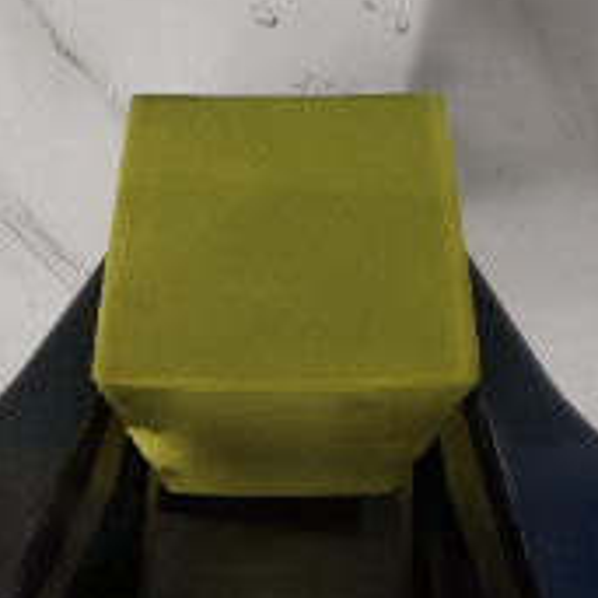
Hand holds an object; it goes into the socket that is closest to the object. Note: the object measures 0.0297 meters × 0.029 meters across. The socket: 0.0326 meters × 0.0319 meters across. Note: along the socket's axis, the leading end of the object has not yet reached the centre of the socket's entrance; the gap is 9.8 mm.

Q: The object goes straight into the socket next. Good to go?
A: No. Tilt the object's back end 12° further from the camera, pivoting on its leading end. Turn it 7° clockwise, as seen from its back end. Shift the object 2.9 mm to the left. Then slide it straight in.
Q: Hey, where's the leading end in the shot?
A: (282, 401)
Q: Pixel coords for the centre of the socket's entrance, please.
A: (261, 430)
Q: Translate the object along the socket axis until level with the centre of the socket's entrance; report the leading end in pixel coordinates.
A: (282, 429)
